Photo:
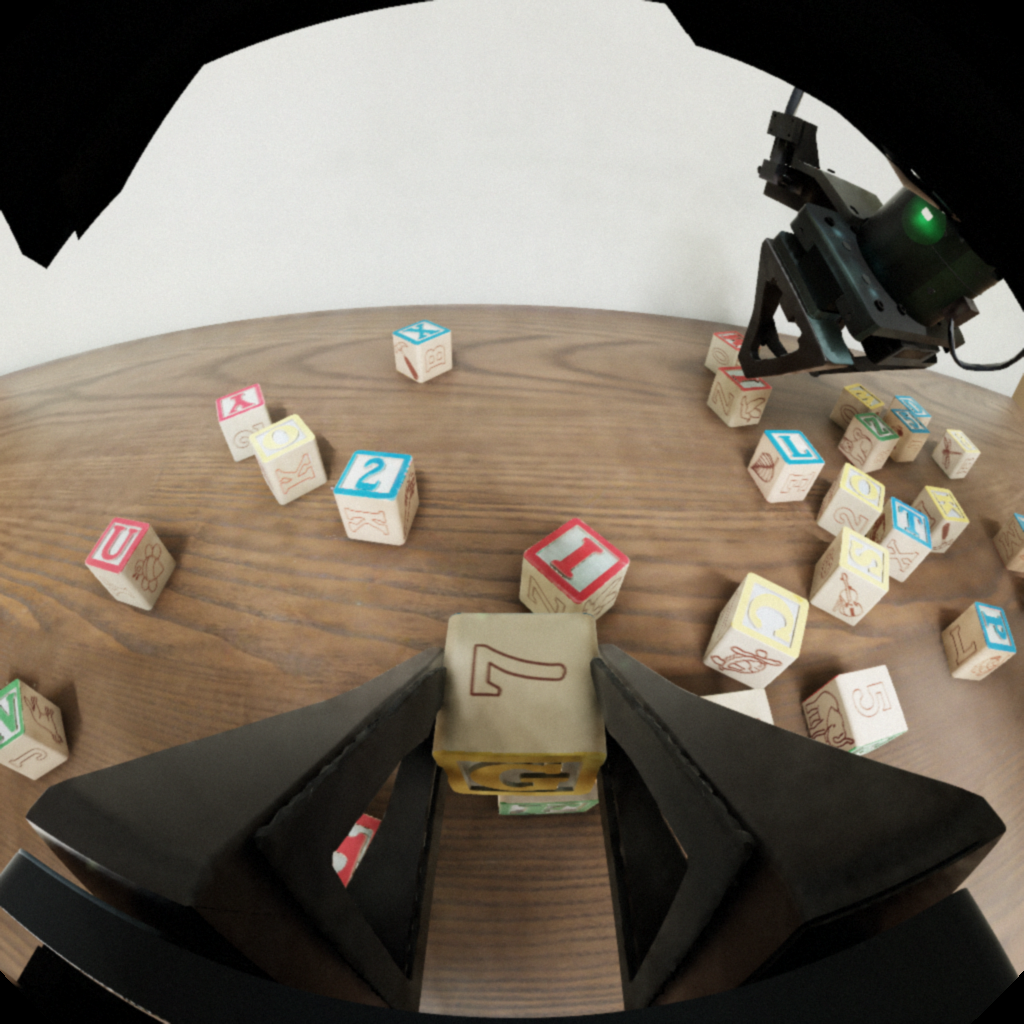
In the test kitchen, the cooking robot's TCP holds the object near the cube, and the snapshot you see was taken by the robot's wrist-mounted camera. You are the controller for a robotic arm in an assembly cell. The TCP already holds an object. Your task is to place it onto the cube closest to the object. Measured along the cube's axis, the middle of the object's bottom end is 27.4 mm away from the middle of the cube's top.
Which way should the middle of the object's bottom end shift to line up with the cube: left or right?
Right

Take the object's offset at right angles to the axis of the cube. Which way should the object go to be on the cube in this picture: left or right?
right

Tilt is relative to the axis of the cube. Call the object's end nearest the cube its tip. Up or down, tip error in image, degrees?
Down 4.6°

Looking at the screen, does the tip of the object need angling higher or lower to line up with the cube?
Higher

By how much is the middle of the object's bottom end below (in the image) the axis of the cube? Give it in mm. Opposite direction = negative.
2.2

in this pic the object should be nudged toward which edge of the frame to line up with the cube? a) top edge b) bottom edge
a

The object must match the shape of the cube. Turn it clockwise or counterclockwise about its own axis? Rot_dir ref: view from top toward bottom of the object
Counterclockwise
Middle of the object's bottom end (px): [523, 735]
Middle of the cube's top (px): [550, 753]
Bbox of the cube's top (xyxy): [500, 705, 603, 804]
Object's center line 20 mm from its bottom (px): [521, 701]
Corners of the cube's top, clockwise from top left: [500, 707], [594, 705], [603, 799], [501, 804]
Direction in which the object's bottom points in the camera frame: [0.04, 0.74, 0.67]
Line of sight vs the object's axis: 20.7°
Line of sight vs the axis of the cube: 15.3°
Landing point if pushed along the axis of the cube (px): [517, 760]
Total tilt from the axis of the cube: 6.3°
